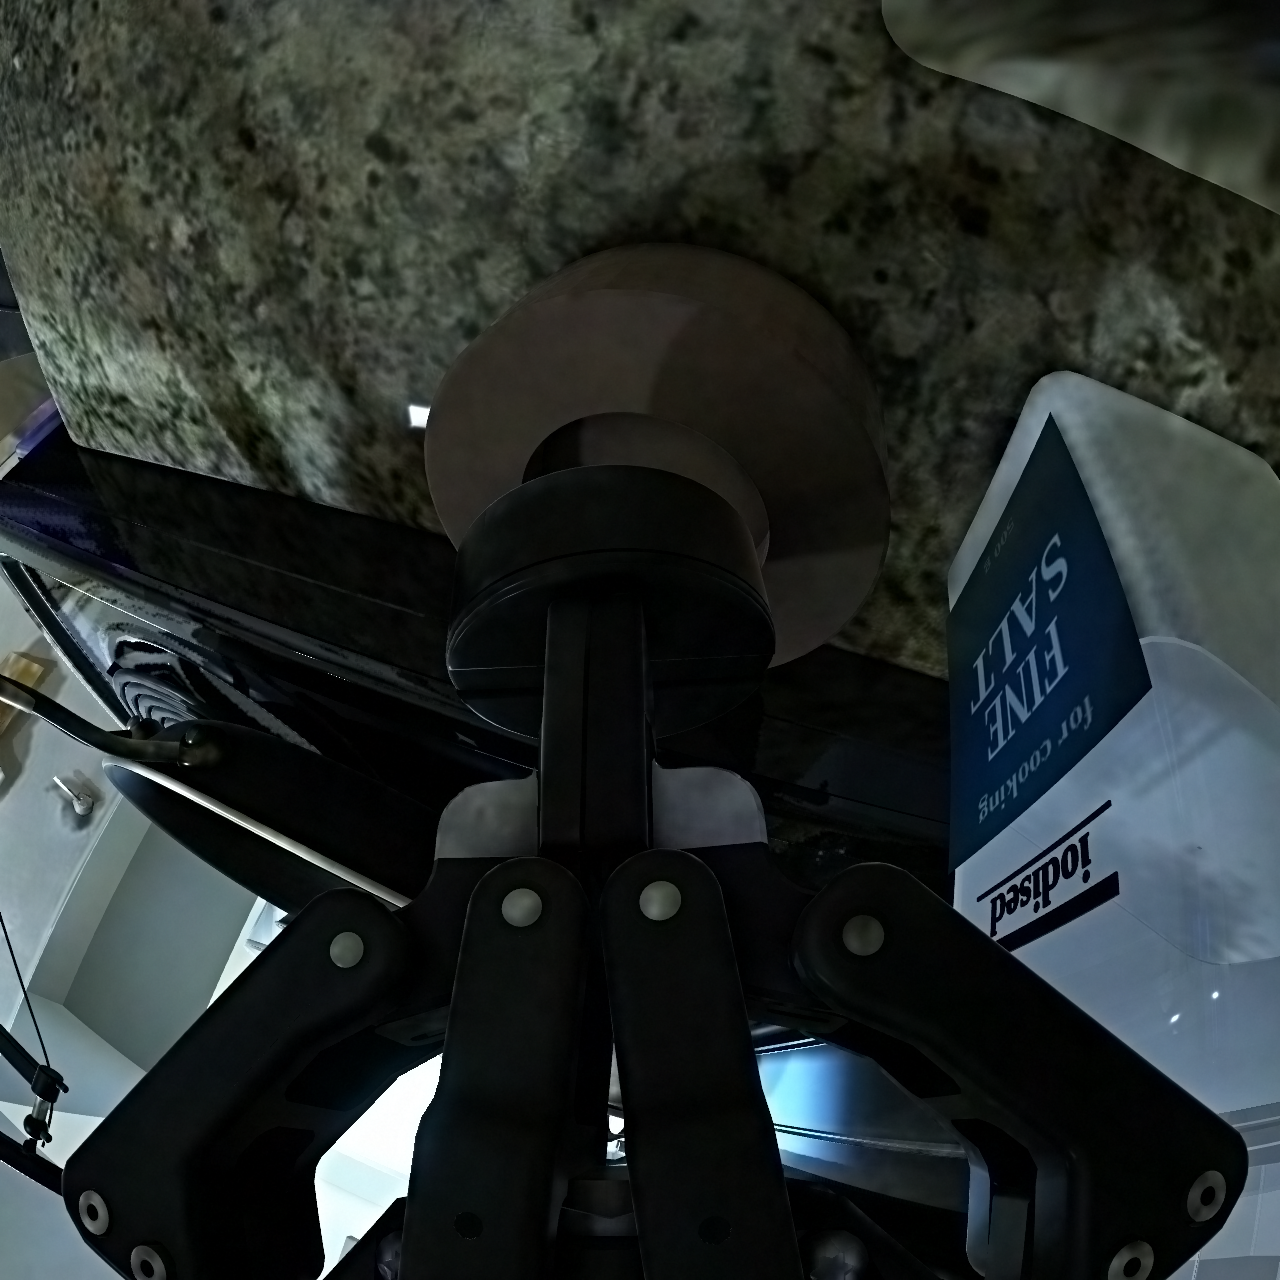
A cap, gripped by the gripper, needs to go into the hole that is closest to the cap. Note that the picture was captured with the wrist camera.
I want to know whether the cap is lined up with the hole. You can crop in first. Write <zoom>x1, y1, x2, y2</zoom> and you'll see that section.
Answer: <zoom>360, 180, 1000, 820</zoom>
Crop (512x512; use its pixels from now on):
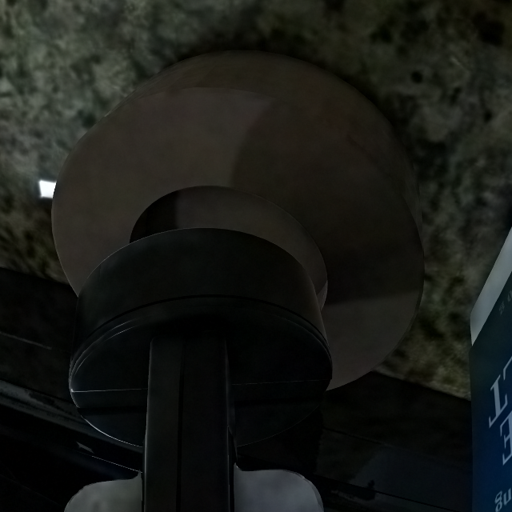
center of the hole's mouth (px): [224, 276]
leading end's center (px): [196, 316]
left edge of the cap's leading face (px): [75, 303]
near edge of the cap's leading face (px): [233, 227]
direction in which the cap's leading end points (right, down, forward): [-0.09, -0.83, 0.55]
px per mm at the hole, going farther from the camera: 2.7
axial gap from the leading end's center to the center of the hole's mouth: 24.2 mm
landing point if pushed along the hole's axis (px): [224, 254]

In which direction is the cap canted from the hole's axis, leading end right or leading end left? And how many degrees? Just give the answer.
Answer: left, 21°

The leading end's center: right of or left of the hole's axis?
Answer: left

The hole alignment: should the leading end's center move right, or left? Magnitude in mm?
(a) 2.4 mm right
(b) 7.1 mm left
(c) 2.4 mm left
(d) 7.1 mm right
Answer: a

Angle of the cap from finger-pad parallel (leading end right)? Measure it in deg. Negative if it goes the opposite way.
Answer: -2

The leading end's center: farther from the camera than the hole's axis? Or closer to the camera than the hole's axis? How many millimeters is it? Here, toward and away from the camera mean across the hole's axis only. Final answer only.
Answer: closer, 7.1 mm

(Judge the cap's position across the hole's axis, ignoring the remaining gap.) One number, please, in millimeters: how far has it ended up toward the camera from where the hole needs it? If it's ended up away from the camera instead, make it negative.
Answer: +7.1 mm

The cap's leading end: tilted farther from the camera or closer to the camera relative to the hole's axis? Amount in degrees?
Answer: 0°
